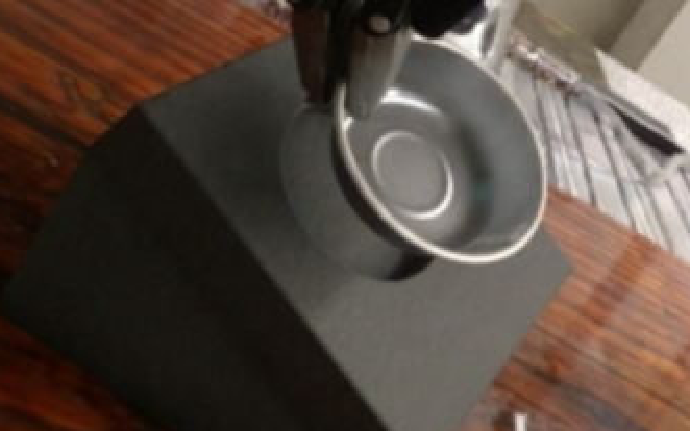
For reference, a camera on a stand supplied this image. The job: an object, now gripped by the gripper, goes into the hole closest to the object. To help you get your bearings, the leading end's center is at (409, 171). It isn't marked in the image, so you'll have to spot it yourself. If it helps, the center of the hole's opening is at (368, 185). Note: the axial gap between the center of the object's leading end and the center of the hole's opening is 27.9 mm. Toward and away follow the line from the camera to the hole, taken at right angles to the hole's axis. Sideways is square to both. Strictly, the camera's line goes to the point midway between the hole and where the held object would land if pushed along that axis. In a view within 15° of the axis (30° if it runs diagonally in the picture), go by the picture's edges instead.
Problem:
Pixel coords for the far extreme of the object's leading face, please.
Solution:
(459, 138)
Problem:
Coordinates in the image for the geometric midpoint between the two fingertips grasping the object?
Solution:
(348, 90)
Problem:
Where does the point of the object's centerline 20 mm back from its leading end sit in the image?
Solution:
(446, 144)
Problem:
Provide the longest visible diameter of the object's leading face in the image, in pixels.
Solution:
176 px
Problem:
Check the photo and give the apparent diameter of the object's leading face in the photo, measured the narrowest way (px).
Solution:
130 px
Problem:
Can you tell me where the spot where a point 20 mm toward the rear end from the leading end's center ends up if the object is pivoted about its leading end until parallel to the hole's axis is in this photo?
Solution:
(452, 143)
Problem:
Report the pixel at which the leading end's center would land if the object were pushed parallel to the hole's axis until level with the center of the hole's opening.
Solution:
(353, 208)
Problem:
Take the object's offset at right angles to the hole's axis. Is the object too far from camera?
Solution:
No
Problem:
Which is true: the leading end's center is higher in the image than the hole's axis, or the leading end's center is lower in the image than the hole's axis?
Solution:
Lower
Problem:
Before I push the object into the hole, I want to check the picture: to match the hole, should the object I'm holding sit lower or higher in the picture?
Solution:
higher
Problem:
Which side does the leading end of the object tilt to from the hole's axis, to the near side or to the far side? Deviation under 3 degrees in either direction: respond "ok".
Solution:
Far side
